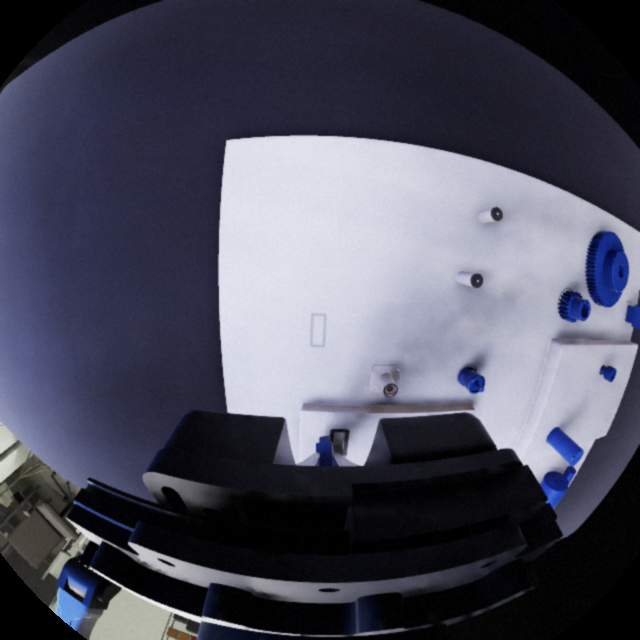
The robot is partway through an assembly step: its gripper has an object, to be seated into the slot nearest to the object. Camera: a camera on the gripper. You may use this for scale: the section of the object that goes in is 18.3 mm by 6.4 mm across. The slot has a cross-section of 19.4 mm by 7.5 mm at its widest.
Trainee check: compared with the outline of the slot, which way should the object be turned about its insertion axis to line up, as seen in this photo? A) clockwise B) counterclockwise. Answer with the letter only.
A
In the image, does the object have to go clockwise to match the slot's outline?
Yes.
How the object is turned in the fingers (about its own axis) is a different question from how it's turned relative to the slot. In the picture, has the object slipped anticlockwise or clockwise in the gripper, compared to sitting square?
anticlockwise
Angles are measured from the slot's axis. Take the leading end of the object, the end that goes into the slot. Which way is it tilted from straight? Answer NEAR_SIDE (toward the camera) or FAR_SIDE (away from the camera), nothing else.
FAR_SIDE
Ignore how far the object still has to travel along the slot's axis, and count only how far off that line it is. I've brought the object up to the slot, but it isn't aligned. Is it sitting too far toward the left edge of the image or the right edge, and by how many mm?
The left edge, 7.6 mm
